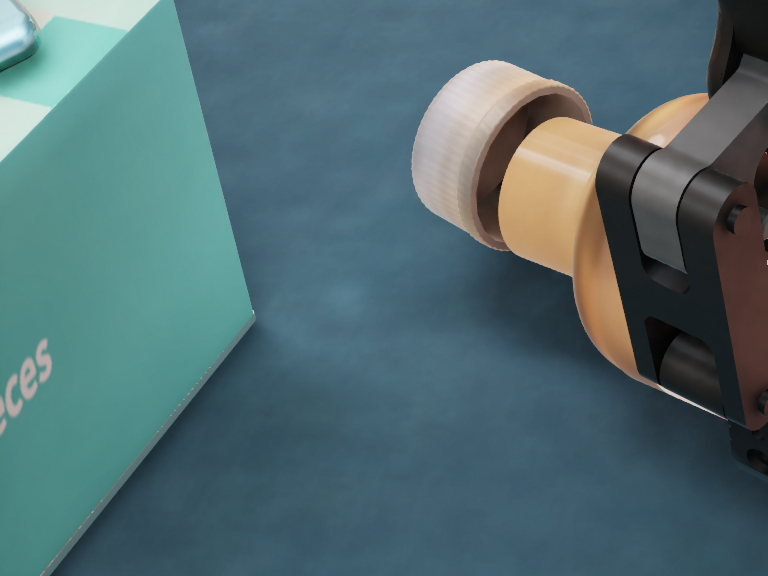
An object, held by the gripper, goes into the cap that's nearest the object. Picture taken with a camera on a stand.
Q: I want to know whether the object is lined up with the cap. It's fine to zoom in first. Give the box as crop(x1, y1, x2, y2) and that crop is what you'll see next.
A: crop(410, 50, 730, 370)
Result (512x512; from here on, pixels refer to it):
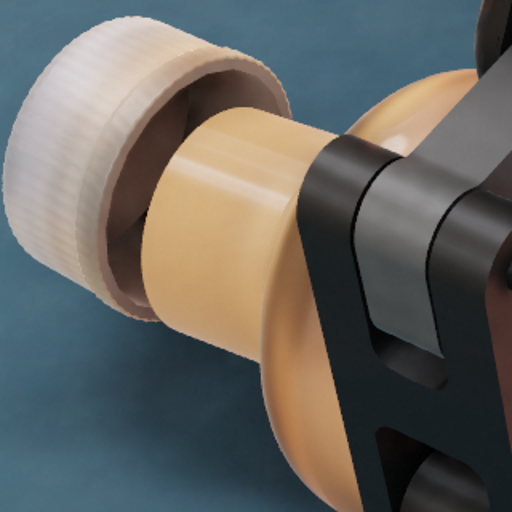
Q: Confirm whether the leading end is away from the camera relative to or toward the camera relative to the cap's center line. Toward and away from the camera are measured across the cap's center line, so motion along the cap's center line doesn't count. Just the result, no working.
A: away
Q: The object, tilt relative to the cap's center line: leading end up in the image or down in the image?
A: down
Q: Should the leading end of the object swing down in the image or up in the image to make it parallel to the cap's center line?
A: up
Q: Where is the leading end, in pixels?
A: (219, 221)
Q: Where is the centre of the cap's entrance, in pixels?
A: (196, 190)
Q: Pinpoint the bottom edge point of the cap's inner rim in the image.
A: (138, 306)
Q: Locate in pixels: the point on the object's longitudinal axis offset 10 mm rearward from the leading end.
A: (273, 240)
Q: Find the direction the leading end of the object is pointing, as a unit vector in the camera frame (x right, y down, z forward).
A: [-0.71, -0.30, 0.63]
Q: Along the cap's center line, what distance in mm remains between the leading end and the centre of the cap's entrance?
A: 4.1 mm
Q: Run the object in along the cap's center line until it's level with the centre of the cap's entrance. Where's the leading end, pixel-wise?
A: (199, 210)
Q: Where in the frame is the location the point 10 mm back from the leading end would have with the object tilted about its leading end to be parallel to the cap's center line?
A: (270, 247)
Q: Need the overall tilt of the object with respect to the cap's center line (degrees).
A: 5.8 degrees
